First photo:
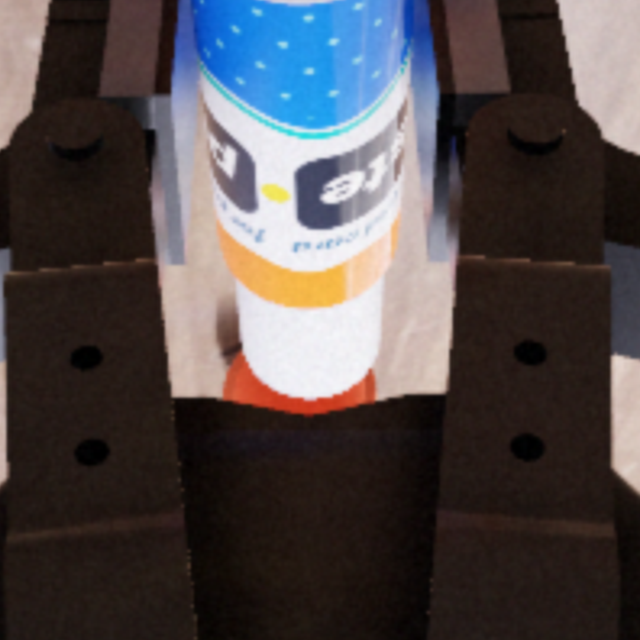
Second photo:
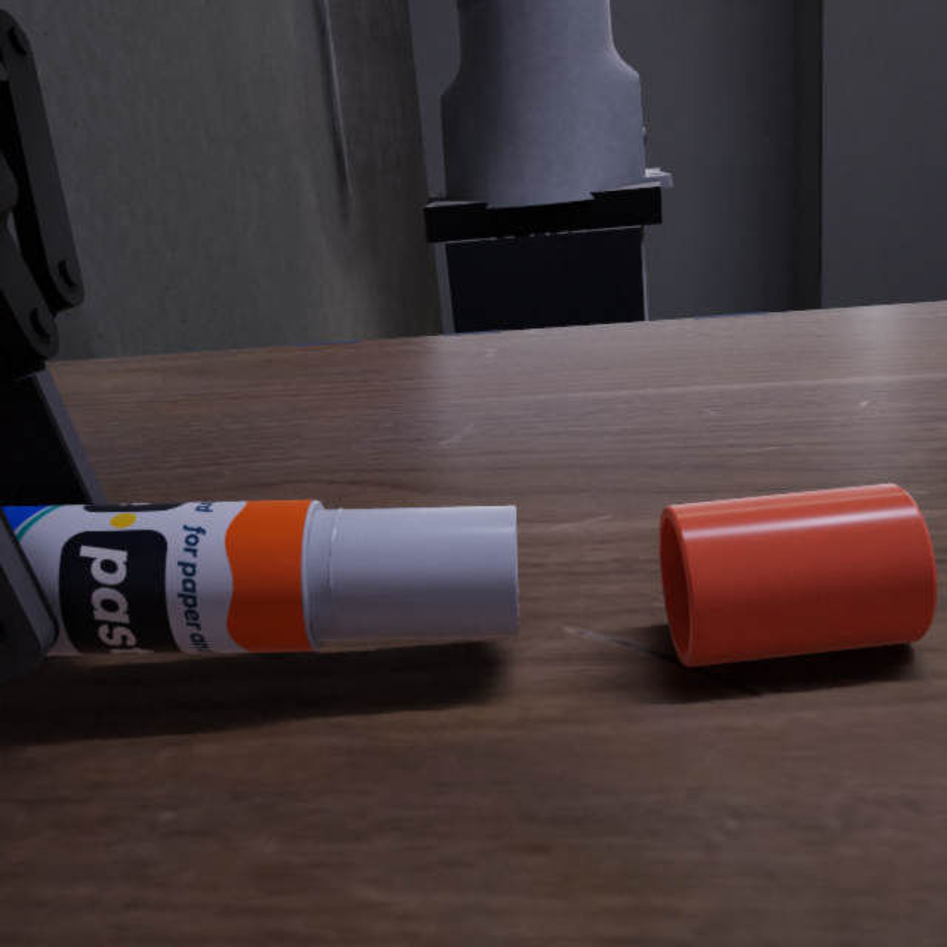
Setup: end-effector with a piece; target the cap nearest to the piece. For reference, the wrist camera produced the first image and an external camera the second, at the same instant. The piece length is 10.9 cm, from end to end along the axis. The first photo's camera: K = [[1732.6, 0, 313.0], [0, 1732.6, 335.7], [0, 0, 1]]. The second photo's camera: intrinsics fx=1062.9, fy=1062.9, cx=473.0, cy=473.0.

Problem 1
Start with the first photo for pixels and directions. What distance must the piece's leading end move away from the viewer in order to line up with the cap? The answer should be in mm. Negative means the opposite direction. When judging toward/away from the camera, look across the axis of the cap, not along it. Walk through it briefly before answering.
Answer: The first photo: leading end at (310, 335), cap at (299, 390)
The second photo: leading end at (517, 571), cap at (674, 586)
Let g be the gap along the axis, d the offset away from the first photo's camera, and s the offset to the right in the first photo
s ≈ 3.0 mm
In the first photo it looks 7.8 mm out along the axis: 0.48 g + 0.88 d - 0.01 s = 7.8
In the second photo it looks 23.9 mm out along the axis: 0.99 g + 0.05 d + 0.16 s = 23.9
Solving: g = 23.9 mm, d = -4.1 mm
Final answer: 4.1

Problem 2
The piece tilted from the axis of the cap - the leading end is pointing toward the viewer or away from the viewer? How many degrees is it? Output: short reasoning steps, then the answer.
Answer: If it were straight, the piece would be seen about 30° from end-on
It's seen about 26° from end-on
Its rear end leans 30 - 26 = 4° toward the viewer, so its leading end points away from the viewer
Final answer: away, 4°
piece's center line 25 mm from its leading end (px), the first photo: (308, 254)
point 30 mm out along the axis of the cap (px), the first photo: (284, 294)
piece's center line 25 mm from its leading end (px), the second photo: (359, 574)
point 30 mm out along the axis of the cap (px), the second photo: (482, 606)
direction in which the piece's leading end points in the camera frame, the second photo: [1.00, -0.02, -0.04]
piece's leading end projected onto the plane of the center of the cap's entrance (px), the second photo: (669, 555)
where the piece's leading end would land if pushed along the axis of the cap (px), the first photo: (320, 410)
